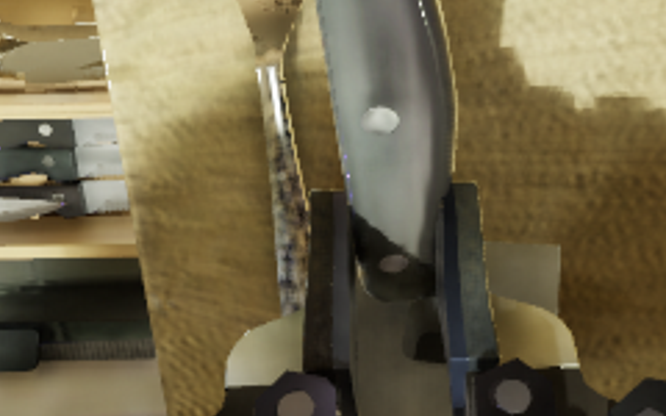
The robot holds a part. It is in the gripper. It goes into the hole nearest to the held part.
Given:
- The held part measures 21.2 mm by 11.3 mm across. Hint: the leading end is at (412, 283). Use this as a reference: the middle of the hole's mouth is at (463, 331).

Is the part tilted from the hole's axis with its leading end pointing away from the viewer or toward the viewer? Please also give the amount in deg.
0°

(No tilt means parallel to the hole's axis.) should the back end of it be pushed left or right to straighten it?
left

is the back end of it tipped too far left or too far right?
right

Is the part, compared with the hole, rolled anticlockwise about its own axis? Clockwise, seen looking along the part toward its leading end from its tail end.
yes

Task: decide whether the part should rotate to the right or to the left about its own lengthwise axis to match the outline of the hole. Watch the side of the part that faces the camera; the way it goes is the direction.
left

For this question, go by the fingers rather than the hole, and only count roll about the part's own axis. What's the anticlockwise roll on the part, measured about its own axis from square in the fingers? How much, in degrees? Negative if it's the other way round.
+2

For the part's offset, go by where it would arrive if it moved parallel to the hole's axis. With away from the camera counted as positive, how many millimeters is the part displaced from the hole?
11 mm

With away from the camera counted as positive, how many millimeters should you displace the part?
-11 mm
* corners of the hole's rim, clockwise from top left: (410, 295), (525, 303), (520, 370), (399, 360)
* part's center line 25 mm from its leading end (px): (407, 212)
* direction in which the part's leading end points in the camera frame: [0.00, 0.64, 0.77]
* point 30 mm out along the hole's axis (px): (453, 253)
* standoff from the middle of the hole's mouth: 5 mm
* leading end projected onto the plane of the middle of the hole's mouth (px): (414, 293)
